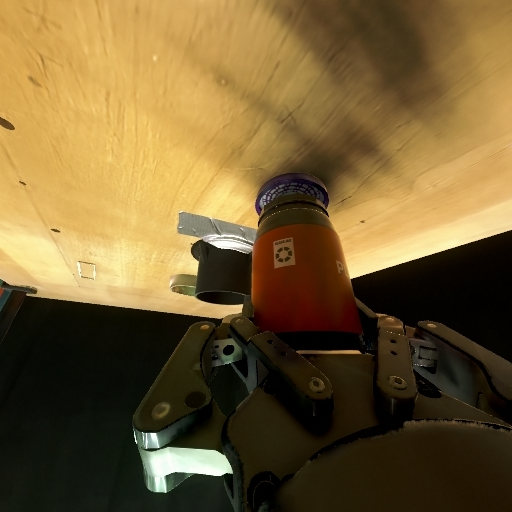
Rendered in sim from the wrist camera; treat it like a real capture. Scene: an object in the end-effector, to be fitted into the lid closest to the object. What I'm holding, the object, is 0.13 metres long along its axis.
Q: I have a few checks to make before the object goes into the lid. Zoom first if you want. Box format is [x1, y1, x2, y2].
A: [120, 90, 410, 380]
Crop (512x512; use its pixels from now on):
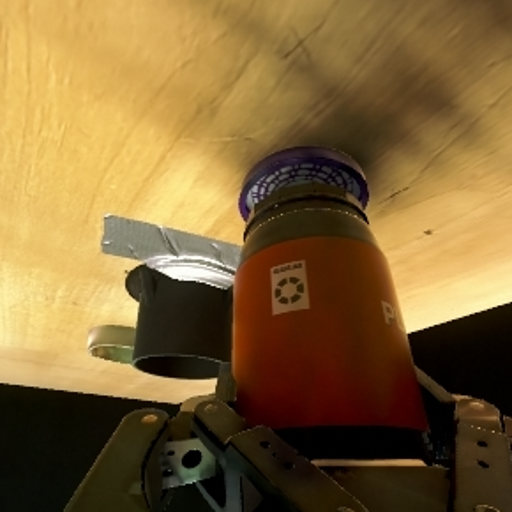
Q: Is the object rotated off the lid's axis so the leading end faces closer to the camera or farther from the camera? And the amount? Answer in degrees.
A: farther, 2 degrees
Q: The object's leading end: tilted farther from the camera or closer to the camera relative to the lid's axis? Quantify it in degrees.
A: farther, 2 degrees
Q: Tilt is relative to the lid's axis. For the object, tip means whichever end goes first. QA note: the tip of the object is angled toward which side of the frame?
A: Left
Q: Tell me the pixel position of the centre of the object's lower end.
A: [303, 223]
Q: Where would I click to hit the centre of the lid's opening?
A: [301, 206]
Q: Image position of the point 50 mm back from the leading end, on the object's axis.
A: [312, 310]
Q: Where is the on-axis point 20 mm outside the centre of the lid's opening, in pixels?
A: [303, 238]
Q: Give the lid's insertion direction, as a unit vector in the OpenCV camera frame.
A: [0.03, -0.90, 0.43]
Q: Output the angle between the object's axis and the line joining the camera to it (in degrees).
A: 51 degrees
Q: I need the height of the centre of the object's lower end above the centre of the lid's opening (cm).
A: 1.00 cm
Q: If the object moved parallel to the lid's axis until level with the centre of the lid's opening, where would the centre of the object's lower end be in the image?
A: [302, 208]
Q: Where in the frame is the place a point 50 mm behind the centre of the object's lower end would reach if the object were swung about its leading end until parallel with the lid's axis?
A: [308, 313]
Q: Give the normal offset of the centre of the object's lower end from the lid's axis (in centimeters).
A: 0.16 cm
